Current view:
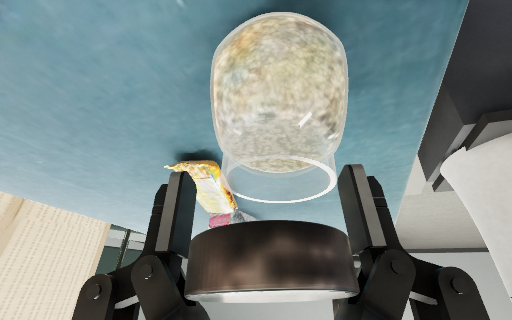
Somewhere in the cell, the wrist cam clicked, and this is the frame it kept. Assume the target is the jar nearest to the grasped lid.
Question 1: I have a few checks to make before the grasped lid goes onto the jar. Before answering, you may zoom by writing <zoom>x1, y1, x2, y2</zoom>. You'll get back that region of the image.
<zoom>150, 30, 440, 320</zoom>
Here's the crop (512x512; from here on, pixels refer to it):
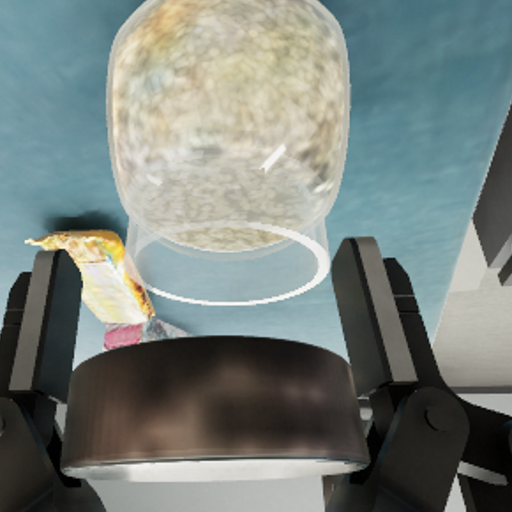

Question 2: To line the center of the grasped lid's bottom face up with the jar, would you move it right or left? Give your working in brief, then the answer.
Leading end at (209,380), jar at (224,271)
Gap along the axis ≈ 32.8 mm
Pushed straight on, it lands at (211,258)
Its miss has a component of 13.5 px left
Scale that way ≈ 3.44 px/mm
Offset = 13.5 / 3.44 = 3.9 mm
Answer: right

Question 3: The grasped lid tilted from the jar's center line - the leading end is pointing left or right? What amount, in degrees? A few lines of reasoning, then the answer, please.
Leading end at (209,380)
10 mm back along its center line: (211,424)
If it were straight, that would be at (208,425)
The difference has a component of 2.7 px right
At about 4.33 px/mm, that's 2.7 / 4.33 = 0.6 mm
Its tail end leans asin(0.6 / 10) = 3° that way, so its leading end points left
Answer: left, 3°

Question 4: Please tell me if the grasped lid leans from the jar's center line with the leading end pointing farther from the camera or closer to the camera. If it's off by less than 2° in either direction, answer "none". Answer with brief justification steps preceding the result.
If it were straight, the grasped lid would be seen about 80° from end-on
It's seen about 76° from end-on
Its tail end leans 80 - 76 = 4° closer to the camera, so its leading end points farther from the camera
Answer: farther

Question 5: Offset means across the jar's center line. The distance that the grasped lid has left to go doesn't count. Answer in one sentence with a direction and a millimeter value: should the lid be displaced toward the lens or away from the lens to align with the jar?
It should be displaced 9.3 mm away from the lens.

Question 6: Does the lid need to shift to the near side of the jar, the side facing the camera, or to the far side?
far

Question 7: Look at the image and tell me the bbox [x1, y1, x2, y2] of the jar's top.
[123, 220, 330, 305]

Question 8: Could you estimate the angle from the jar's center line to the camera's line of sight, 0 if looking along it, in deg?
66°

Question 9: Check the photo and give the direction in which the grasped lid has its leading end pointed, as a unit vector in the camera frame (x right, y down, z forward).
[-0.02, -0.83, 0.55]
